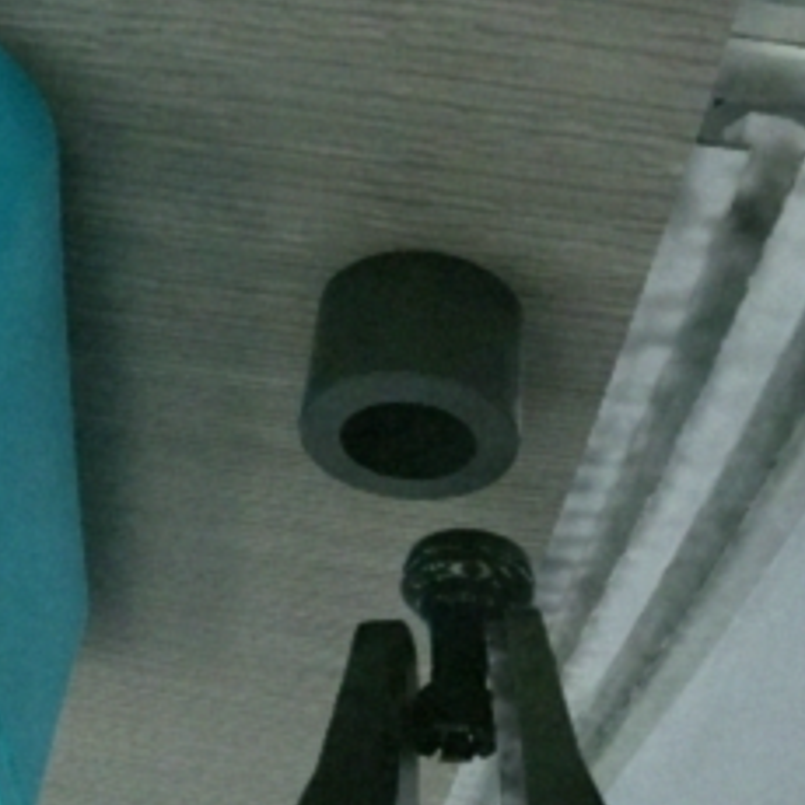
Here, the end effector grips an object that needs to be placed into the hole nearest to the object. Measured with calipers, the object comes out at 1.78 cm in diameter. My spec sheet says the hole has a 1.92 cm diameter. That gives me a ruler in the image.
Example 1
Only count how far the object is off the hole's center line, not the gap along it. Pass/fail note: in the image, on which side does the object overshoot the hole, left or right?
Right
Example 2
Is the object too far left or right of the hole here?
right
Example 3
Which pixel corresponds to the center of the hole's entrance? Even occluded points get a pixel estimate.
(408, 442)
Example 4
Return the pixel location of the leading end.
(469, 564)
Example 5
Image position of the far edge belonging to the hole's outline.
(406, 479)
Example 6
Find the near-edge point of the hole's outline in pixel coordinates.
(409, 402)
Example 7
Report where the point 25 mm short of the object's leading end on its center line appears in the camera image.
(454, 728)
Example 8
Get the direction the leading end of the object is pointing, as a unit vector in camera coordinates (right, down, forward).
[0.11, -0.61, 0.79]
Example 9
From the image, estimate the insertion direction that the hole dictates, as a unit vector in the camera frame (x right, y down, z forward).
[0.09, -0.69, 0.72]
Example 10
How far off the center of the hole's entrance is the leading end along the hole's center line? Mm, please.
17.1 mm
